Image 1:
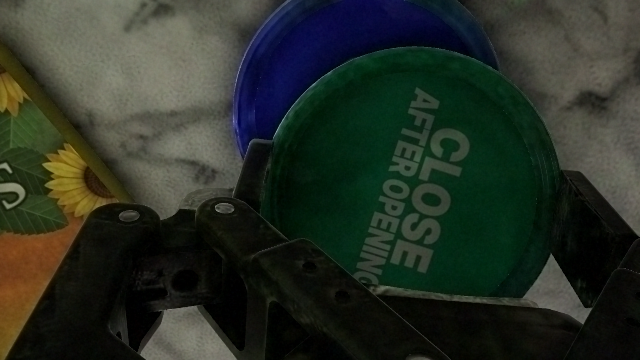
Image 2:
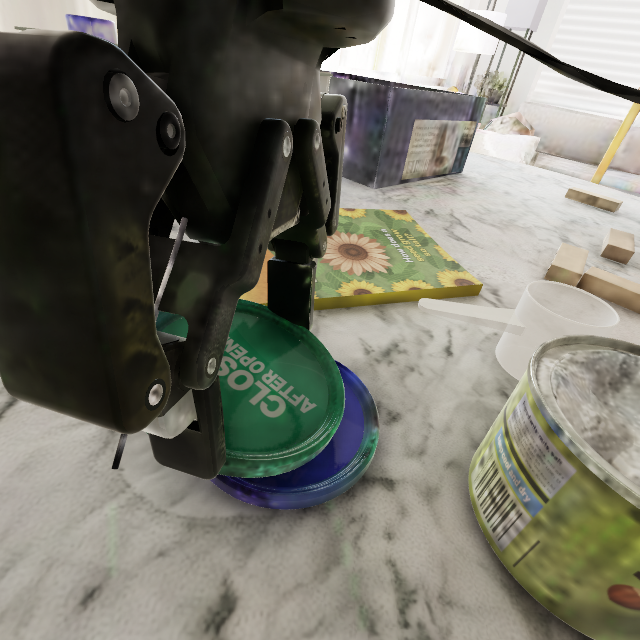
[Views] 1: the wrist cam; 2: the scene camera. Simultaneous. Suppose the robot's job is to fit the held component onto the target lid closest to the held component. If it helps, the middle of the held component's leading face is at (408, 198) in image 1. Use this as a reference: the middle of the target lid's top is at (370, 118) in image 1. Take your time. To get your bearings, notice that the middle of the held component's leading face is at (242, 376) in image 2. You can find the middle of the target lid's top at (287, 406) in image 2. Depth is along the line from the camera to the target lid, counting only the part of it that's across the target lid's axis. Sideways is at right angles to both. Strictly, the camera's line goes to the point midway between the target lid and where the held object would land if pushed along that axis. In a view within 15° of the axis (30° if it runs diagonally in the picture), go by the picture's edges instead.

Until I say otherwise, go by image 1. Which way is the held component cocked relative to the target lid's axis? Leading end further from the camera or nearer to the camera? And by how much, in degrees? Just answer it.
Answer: further, 14.8°
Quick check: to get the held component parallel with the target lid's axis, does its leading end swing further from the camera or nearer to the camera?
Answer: nearer
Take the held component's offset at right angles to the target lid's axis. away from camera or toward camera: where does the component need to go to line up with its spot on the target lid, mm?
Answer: toward camera, 20 mm
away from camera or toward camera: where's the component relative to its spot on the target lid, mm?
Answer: away from camera, 20 mm
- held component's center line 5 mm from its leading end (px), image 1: (412, 201)
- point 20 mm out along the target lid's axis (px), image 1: (381, 139)
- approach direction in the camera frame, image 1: [-0.07, -0.39, 0.92]
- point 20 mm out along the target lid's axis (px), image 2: (291, 375)
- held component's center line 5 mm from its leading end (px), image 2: (246, 368)
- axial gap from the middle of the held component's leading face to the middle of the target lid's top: 21 mm
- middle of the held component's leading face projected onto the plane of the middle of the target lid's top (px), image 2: (242, 410)
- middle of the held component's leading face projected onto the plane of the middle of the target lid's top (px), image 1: (395, 171)
